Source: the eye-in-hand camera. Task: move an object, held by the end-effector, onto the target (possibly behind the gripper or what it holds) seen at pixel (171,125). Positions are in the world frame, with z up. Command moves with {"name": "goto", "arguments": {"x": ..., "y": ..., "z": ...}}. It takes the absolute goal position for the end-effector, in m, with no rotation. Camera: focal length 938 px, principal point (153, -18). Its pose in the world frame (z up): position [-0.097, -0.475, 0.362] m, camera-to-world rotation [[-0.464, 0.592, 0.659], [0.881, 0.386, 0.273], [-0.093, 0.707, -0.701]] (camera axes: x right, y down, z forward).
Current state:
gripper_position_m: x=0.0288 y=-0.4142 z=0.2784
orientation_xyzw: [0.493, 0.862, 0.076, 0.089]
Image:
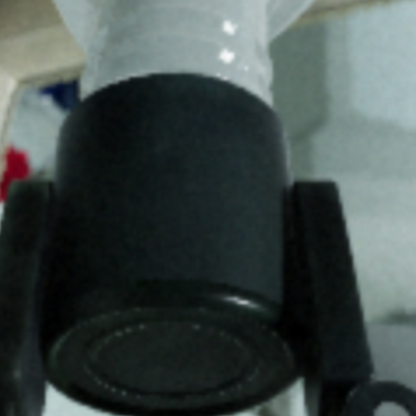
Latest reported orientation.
[0.493, 0.862, 0.076, 0.089]
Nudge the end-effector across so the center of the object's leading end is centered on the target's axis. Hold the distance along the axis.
{"name": "goto", "arguments": {"x": 0.0297, "y": -0.4141, "z": 0.2784}}
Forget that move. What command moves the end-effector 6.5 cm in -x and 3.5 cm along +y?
{"name": "goto", "arguments": {"x": -0.0362, "y": -0.3792, "z": 0.2784}}
